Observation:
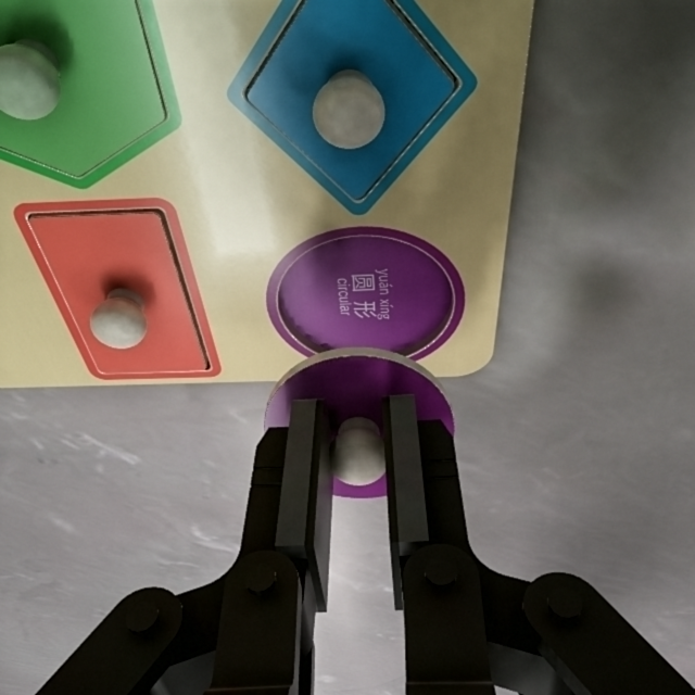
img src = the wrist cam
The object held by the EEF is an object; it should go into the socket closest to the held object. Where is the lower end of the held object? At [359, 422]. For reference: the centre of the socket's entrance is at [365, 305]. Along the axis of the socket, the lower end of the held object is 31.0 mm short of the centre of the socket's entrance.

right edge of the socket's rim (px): [453, 306]
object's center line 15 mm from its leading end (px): [357, 470]
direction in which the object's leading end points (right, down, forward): [0.03, -0.58, 0.81]
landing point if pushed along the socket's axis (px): [360, 324]

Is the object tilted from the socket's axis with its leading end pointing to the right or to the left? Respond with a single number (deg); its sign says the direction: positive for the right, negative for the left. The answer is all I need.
1

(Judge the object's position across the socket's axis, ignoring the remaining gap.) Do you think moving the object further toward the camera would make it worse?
No

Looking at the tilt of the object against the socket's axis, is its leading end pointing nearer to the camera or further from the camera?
further

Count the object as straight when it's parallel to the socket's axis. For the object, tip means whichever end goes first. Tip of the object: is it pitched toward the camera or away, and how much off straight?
Away, 11°
